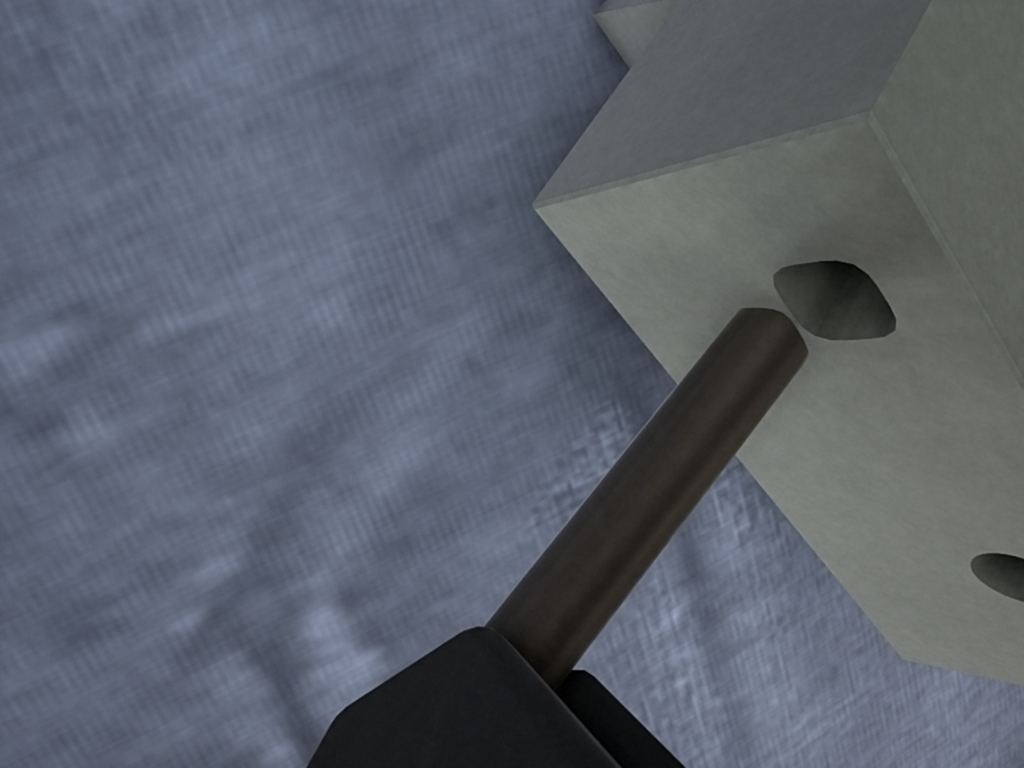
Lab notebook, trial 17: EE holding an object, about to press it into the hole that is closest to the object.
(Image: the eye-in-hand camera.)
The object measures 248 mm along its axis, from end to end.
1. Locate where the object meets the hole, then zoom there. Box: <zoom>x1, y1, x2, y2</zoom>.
<zoom>470, 150, 1010, 690</zoom>
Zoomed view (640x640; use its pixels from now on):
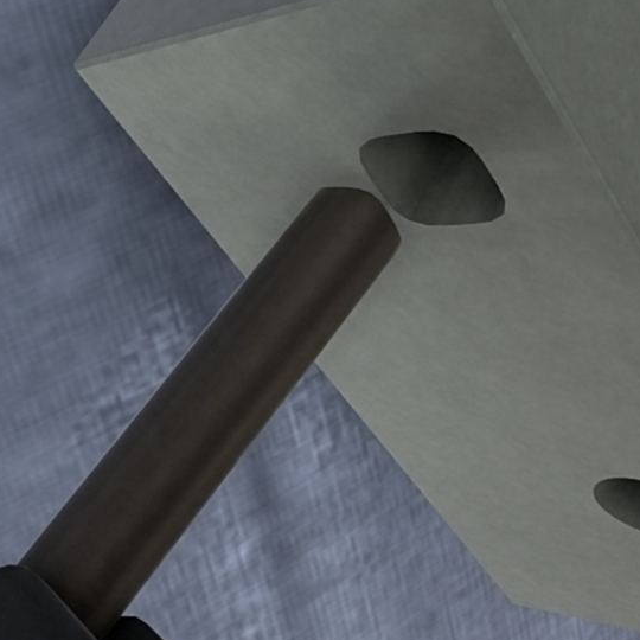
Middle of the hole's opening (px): [430, 180]
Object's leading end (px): [362, 211]
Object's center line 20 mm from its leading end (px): [203, 415]
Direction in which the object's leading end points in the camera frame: [0.63, -0.71, 0.32]
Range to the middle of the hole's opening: 9.1 cm
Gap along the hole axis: 5.4 mm
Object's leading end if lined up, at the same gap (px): [403, 234]
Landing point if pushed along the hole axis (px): [391, 159]
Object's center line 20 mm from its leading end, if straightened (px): [244, 433]
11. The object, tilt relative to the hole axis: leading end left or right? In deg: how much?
9 degrees right
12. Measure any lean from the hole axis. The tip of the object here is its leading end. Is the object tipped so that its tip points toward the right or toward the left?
Its tip points toward the right.
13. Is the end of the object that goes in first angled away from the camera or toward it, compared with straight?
toward
